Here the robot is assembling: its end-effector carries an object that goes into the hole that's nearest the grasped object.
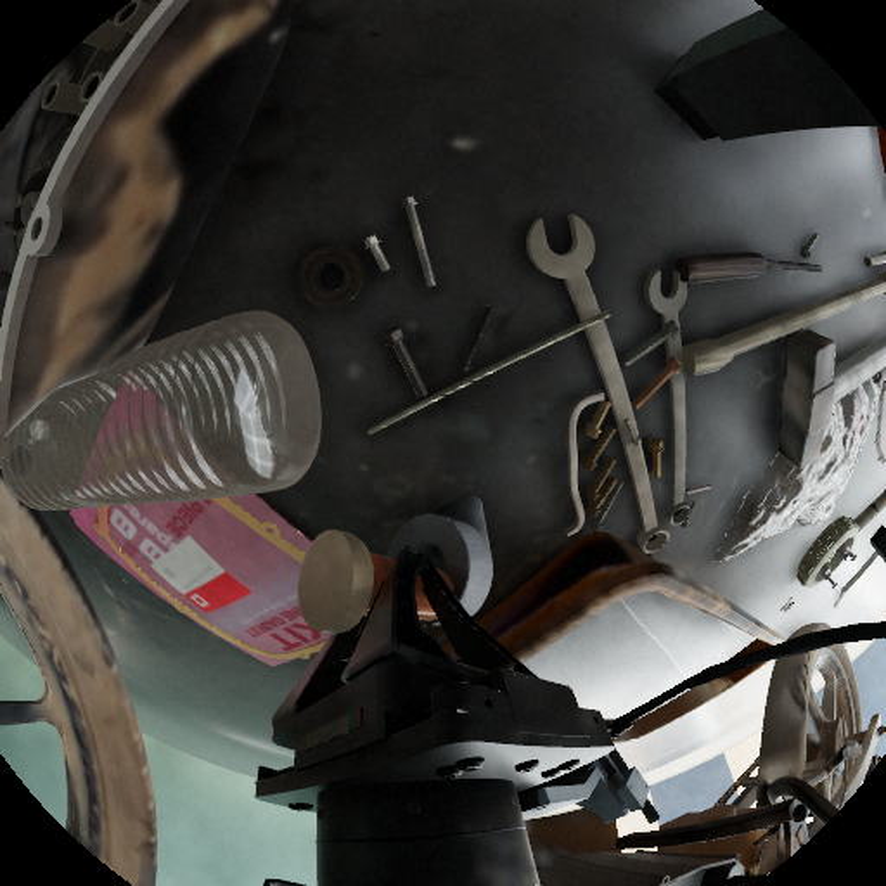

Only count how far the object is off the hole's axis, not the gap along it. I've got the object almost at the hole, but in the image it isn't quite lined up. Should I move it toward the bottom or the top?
top
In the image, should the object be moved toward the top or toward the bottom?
Top
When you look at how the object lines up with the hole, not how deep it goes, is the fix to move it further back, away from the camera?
Yes
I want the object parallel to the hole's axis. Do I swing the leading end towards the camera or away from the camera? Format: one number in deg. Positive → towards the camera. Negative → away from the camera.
-2.1
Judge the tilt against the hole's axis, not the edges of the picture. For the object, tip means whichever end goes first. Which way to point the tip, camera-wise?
Away from the camera.
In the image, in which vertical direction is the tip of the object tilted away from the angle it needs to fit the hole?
Down
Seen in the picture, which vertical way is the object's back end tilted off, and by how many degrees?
Up, 2.0°
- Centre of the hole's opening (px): (421, 568)
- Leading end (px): (434, 594)
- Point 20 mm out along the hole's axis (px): (393, 563)
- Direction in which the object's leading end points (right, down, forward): [0.65, 0.38, 0.66]
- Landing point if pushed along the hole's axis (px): (438, 594)
